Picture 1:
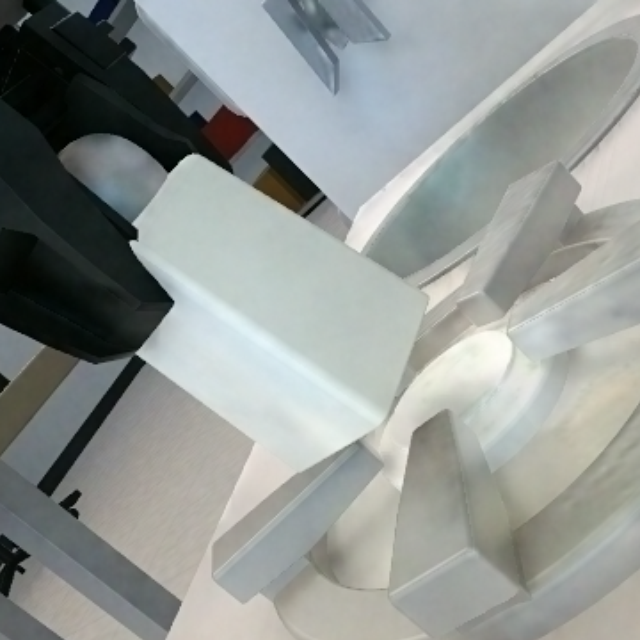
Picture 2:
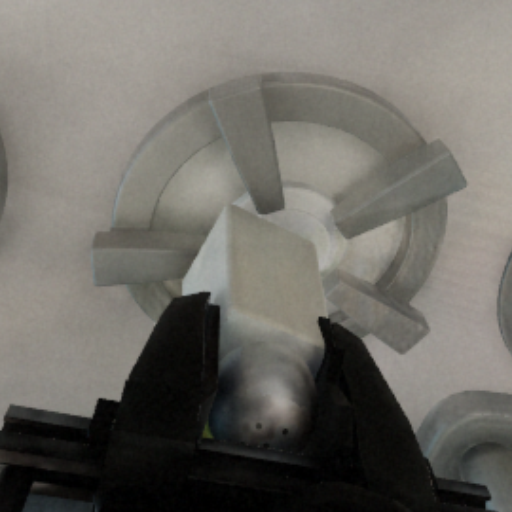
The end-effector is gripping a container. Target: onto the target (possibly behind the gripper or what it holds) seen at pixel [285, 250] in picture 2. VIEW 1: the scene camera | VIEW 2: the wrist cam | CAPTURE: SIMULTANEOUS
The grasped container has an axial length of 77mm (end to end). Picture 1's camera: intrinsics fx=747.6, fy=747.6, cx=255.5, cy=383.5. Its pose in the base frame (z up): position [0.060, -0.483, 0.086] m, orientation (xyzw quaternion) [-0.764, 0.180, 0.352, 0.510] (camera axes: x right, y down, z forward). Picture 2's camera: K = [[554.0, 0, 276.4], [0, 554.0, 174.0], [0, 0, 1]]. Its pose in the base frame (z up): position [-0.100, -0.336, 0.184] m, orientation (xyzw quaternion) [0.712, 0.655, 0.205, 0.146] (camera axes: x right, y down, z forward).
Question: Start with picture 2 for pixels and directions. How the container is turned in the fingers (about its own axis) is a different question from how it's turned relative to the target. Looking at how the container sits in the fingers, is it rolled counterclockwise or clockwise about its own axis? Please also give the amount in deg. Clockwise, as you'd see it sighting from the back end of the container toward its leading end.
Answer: 13° clockwise
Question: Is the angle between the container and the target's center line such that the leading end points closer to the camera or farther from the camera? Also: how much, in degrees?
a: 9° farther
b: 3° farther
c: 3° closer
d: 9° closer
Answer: a
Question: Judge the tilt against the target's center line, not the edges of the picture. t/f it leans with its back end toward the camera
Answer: true
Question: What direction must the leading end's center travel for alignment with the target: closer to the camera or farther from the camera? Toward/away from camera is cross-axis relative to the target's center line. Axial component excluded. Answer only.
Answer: Farther
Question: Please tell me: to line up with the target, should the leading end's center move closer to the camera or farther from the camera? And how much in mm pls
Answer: 10.5 mm farther
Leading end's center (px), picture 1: [362, 387]
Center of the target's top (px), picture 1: [446, 387]
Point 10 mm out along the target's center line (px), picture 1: [417, 358]
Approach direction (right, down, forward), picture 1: [0.72, 0.65, 0.23]
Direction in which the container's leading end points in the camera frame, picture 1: [0.82, 0.54, 0.18]
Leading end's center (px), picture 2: [249, 264]
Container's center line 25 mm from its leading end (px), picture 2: [251, 304]
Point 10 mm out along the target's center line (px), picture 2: [288, 266]
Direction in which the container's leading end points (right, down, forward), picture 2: [-0.08, -0.33, 0.94]
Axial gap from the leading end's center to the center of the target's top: 18.6 mm
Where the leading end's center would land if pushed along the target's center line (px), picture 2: [246, 233]
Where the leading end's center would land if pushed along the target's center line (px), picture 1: [421, 442]
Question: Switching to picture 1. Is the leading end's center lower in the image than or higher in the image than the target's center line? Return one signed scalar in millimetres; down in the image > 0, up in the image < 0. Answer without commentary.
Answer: 12.8
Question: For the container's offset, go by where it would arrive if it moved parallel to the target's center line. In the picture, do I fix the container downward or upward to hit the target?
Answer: Fix it upward in the picture.
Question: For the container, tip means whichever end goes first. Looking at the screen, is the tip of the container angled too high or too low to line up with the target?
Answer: Too high
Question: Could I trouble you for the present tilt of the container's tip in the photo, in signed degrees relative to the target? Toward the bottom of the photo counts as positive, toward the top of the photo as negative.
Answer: -9°
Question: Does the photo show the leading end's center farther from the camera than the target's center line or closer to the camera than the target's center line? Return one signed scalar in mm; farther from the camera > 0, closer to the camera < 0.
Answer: -11.6
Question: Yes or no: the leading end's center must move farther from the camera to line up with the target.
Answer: Yes
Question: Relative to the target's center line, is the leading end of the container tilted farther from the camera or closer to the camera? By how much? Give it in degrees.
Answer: 2° closer
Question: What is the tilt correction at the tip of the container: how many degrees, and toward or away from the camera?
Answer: 2° away from the camera
